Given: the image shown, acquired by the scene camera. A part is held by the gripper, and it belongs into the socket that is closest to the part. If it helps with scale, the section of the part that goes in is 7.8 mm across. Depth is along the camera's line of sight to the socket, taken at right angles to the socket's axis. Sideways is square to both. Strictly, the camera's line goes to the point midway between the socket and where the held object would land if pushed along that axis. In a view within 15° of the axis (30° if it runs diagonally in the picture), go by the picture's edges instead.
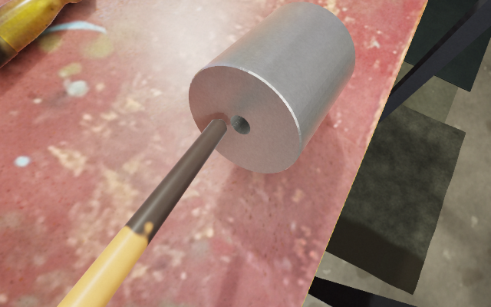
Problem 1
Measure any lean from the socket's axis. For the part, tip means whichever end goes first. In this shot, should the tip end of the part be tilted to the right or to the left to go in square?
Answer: It should be tilted to the right.
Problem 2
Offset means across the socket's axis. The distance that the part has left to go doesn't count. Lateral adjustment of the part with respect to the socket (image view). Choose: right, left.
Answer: Right
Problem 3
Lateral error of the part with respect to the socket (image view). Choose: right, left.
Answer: Left
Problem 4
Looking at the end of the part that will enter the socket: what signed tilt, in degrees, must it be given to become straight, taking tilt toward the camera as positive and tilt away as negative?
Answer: 5°
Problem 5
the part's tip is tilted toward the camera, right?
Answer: no
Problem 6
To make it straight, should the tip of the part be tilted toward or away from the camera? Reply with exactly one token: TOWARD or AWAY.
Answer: TOWARD
